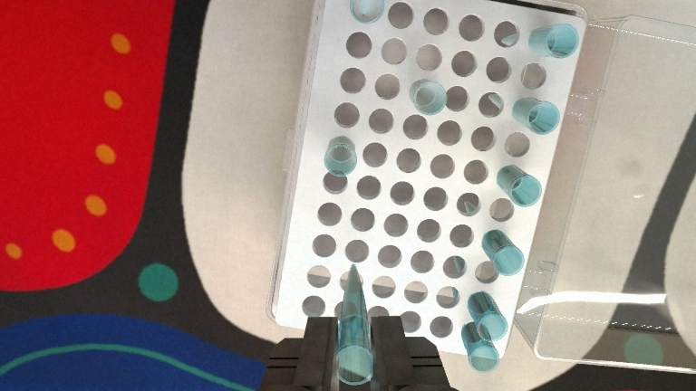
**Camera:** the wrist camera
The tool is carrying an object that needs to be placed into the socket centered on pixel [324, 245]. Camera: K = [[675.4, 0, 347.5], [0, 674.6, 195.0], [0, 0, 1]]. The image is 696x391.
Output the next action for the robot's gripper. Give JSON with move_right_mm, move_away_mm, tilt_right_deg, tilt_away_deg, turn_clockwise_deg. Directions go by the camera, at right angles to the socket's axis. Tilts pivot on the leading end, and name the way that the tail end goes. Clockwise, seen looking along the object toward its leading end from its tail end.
{"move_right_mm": -9.4, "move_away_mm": -5.9, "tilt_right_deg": 1, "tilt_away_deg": 3, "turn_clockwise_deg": 0}

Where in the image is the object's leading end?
(353, 265)

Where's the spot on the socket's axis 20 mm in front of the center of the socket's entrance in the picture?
(322, 267)

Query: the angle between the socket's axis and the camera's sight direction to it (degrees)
18

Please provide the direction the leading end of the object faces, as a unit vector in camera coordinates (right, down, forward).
[0.00, -0.20, 0.98]

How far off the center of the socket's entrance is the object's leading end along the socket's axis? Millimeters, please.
1.8 mm

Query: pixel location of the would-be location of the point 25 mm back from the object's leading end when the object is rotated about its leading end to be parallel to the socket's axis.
(354, 296)

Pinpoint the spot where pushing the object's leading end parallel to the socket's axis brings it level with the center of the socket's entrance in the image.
(353, 264)
